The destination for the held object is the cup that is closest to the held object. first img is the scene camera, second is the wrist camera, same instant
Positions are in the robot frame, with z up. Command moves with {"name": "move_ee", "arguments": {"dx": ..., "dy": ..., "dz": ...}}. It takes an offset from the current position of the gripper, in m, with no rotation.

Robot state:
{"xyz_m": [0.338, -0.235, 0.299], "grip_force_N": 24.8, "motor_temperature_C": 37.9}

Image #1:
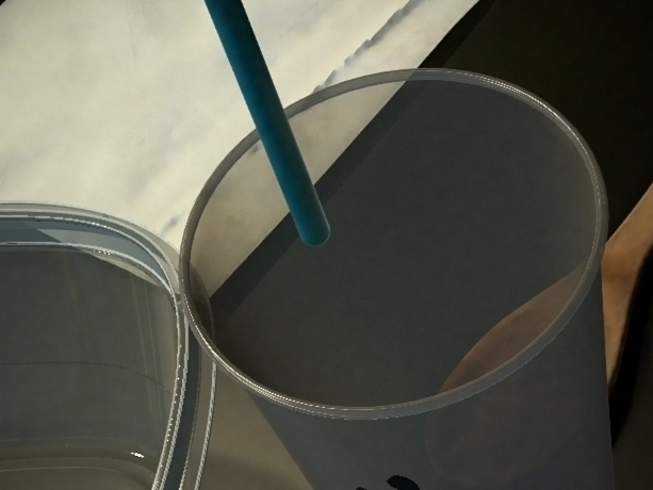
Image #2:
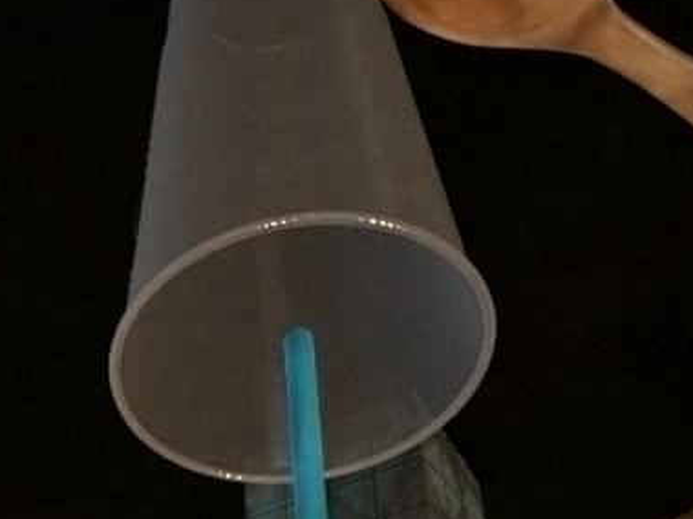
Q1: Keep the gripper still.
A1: {"name": "move_ee", "arguments": {"dx": 0.000, "dy": 0.000, "dz": 0.000}}
